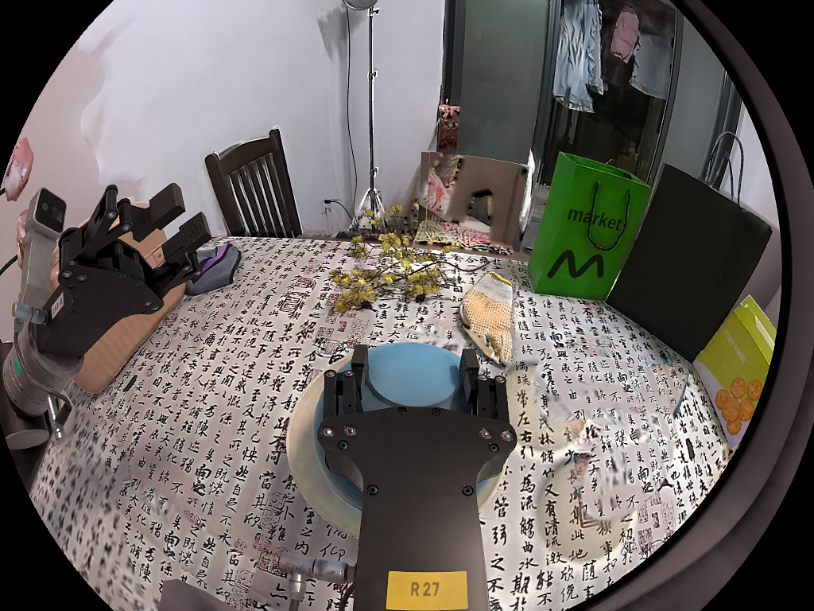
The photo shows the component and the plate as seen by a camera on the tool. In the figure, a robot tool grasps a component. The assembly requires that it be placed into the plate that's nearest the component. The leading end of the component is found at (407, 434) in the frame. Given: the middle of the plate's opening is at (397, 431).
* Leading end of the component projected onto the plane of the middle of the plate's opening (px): (407, 442)

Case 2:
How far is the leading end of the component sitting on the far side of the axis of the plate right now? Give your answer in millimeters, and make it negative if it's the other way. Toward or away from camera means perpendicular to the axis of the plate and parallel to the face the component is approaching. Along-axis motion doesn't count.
-10

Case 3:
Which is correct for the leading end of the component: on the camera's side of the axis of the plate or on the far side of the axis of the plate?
Camera's side

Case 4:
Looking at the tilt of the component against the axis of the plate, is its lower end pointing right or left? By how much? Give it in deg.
Left, 1 degree
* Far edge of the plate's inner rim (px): (400, 347)
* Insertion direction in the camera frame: [-0.03, 0.74, 0.67]

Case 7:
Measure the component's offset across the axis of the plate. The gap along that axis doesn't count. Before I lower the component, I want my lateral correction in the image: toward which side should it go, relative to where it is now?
The left.

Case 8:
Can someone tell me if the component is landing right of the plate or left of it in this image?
It's landing right of it.

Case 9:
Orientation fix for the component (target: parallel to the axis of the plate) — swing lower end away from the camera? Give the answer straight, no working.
Yes
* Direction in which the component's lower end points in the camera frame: [-0.05, 0.85, 0.52]
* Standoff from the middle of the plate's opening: 17 mm
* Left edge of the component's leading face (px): (317, 427)
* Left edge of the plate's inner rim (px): (291, 422)
